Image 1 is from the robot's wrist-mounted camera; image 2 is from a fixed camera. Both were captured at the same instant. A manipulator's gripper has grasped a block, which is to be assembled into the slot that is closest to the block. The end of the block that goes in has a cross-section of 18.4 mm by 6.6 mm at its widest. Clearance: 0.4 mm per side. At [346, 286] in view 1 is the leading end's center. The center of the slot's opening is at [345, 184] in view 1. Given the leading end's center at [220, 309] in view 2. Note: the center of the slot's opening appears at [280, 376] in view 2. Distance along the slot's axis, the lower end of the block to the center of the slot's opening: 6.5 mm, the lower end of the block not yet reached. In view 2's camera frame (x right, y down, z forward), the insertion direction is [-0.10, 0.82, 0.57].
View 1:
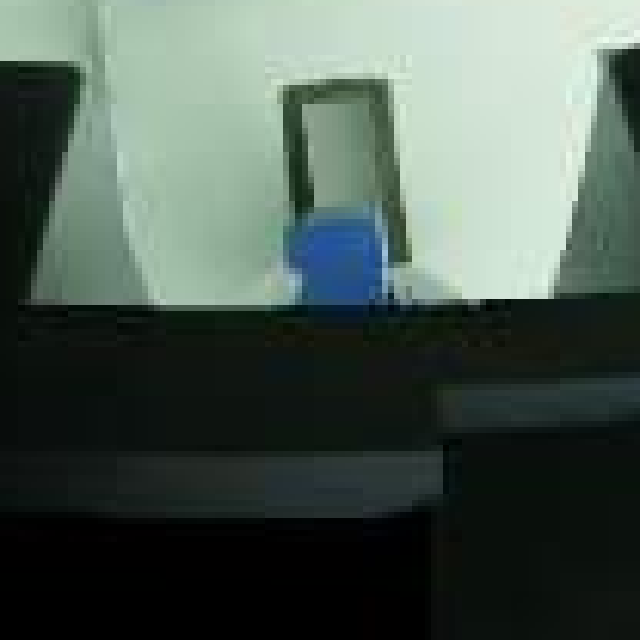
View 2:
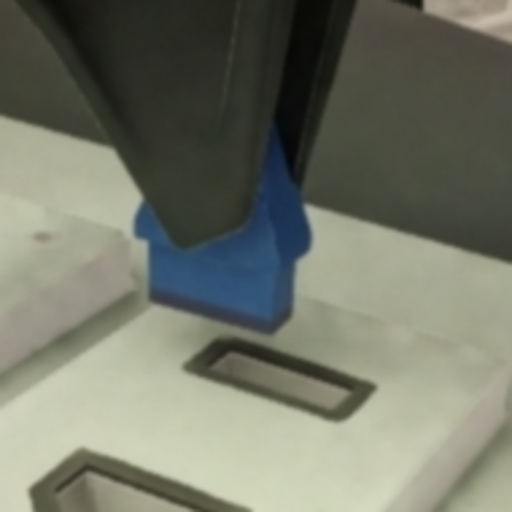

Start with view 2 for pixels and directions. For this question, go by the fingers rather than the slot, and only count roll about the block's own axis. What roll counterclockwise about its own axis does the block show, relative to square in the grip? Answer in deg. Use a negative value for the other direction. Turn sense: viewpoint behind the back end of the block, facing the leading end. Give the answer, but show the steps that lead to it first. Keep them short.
Across its leading end, its midline runs from [160, 293] to [282, 326]
Square in the fingers, that would run from [165, 290] to [277, 329]
So it's rolled about 7° counterclockwise
So: 7

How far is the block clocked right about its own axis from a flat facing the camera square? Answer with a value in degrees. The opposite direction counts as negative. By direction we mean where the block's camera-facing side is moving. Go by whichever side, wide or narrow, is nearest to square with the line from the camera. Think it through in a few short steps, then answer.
Across its leading end, its midline runs from [160, 293] to [282, 326]
Square to the camera, that would run from [151, 306] to [288, 312]
So it's rolled about 27° left
So: -27

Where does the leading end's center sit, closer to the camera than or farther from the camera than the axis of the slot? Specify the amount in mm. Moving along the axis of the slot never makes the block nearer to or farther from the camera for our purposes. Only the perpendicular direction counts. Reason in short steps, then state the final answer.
View 2: leading end at [220, 309], slot at [280, 376]
View 1: leading end at [346, 286], slot at [345, 184]
Let g be the gap along the axis, d the offset away from view 2's camera, and s the offset to the right in view 2
s ≈ -8.7 mm
In view 2 it looks 8.2 mm out along the axis: 0.87 g + 0.49 d + 0.01 s = 8.2
In view 1 it looks 0.5 mm across the axis (right is positive): -0.82 d - 0.57 s = 0.5
Solving: g = 6.5 mm, d = 5.4 mm
So: Farther, 5.4 mm
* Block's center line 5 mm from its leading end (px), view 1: [346, 299]
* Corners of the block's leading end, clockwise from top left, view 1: [303, 212], [364, 203], [389, 357], [329, 366]
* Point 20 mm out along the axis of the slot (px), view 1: [344, 227]
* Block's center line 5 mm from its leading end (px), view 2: [221, 275]
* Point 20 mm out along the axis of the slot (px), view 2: [292, 237]
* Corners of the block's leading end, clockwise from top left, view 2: [148, 302], [172, 284], [292, 316], [271, 336]
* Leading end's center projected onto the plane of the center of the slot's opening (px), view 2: [217, 352]
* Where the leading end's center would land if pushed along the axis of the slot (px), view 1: [347, 270]
